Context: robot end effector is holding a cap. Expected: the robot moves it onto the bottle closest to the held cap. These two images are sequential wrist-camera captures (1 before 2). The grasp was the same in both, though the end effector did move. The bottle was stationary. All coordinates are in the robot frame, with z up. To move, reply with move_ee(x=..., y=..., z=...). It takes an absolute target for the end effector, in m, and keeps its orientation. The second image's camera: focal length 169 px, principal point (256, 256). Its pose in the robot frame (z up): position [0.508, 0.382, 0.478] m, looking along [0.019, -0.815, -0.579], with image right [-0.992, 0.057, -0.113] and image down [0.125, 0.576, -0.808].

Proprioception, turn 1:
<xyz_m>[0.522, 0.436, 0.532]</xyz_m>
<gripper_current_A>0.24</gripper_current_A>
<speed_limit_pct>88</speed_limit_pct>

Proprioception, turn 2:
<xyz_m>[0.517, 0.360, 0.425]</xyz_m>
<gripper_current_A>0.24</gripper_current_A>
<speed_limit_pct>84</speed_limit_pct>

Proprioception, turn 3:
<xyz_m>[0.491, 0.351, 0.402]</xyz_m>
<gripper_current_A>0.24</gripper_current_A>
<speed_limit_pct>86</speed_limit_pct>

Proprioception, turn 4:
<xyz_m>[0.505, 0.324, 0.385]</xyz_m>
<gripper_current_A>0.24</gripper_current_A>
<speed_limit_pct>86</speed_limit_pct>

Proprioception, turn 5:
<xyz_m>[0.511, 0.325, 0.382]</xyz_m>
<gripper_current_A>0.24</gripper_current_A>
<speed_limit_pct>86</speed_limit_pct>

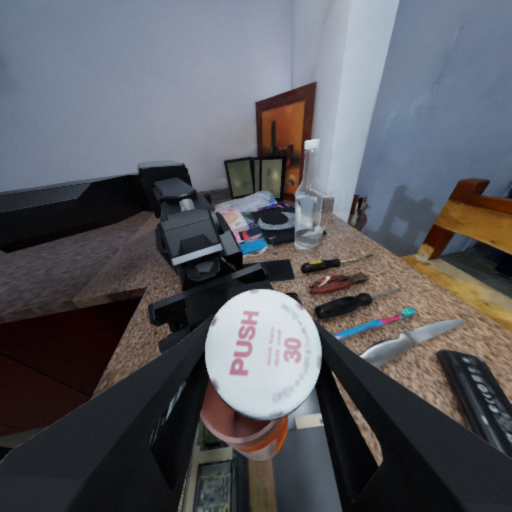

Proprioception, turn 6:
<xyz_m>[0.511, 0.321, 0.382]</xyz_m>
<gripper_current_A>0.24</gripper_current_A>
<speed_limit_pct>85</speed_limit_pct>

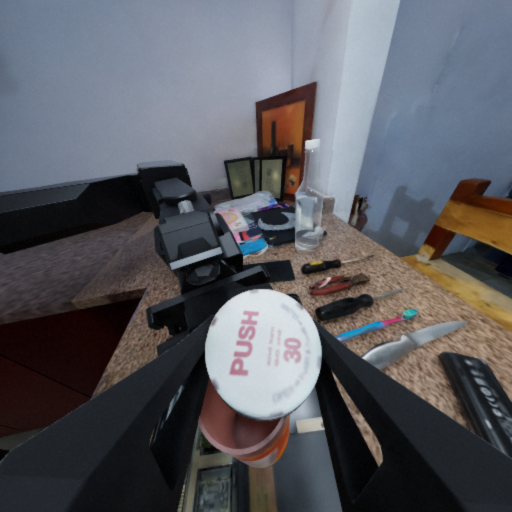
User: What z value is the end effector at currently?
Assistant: 0.382 m
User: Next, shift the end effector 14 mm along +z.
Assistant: move_ee(x=0.511, y=0.321, z=0.396)
